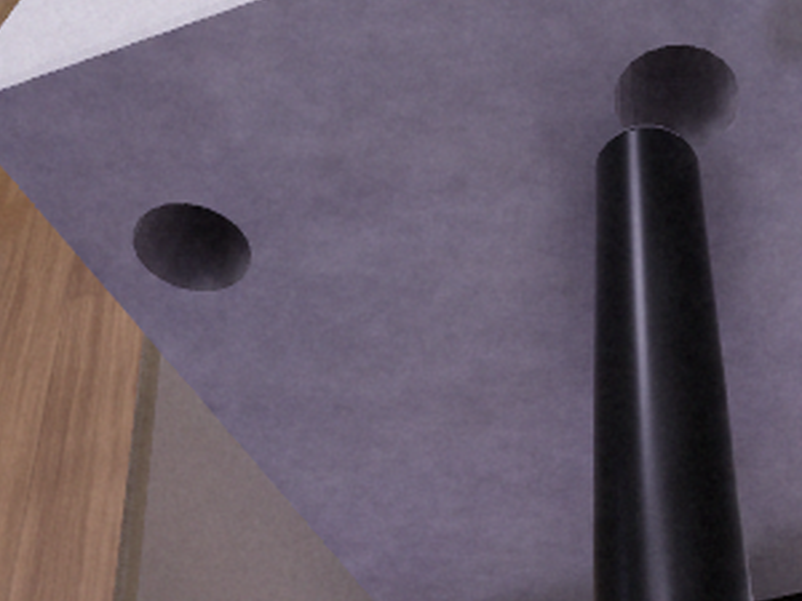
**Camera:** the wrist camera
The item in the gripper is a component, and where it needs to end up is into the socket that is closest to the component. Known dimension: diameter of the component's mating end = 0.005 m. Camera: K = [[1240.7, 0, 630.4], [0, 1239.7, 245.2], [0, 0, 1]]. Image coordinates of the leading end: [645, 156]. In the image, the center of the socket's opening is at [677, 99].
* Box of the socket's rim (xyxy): [614, 45, 739, 150]
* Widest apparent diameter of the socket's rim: 126 px
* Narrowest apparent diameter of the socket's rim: 105 px
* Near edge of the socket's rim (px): [674, 44]
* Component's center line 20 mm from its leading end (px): [669, 545]
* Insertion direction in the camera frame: [-0.02, -0.64, 0.76]
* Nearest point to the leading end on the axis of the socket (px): [681, 155]
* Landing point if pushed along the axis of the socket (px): [643, 100]

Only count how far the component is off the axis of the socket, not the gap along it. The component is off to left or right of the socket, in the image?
Left

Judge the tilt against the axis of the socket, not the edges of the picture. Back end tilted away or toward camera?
away

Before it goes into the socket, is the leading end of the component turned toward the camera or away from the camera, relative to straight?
toward
